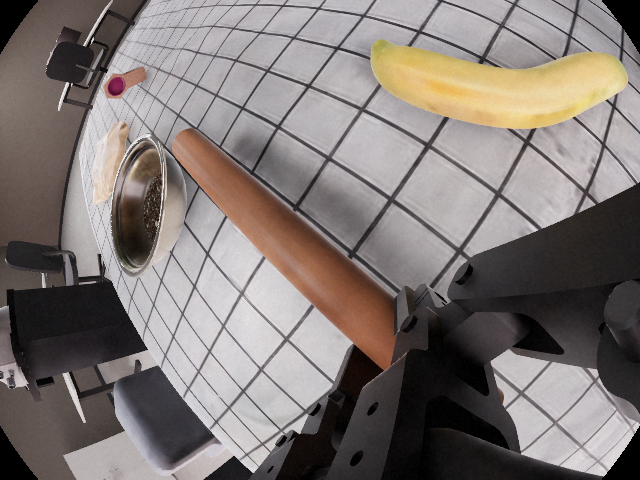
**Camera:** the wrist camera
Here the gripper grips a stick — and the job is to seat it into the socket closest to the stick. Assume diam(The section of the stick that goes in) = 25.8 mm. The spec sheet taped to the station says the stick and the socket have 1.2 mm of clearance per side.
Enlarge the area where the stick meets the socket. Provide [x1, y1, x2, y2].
[60, 20, 270, 230]
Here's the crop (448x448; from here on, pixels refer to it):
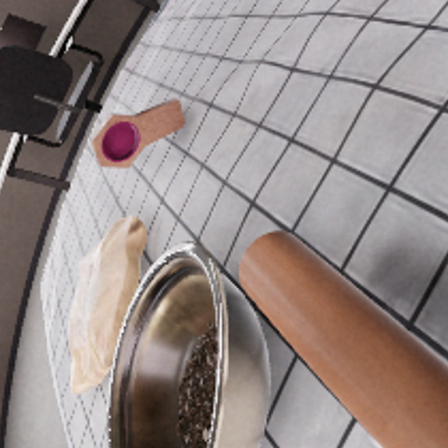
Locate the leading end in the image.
[271, 264]
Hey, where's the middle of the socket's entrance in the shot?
[120, 141]
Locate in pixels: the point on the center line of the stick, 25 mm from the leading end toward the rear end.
[300, 293]
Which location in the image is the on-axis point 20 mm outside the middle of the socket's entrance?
[125, 145]
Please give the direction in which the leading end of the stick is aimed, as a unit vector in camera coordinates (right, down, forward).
[-0.71, -0.61, 0.36]
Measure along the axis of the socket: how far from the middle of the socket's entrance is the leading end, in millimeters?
Hard to tell when looking along the axis: about 245 to 292 mm. A side view would settle it.
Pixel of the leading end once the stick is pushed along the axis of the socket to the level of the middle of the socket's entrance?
[127, 155]
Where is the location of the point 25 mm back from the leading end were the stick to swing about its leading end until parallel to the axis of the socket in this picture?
[304, 289]
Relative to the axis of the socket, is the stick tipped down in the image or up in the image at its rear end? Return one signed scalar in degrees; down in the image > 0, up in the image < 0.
1
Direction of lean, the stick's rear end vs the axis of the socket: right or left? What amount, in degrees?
4° left
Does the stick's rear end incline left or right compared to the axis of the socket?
Left
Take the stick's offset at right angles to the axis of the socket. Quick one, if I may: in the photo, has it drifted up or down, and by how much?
Down, 13 mm
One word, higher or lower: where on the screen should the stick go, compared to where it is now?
higher
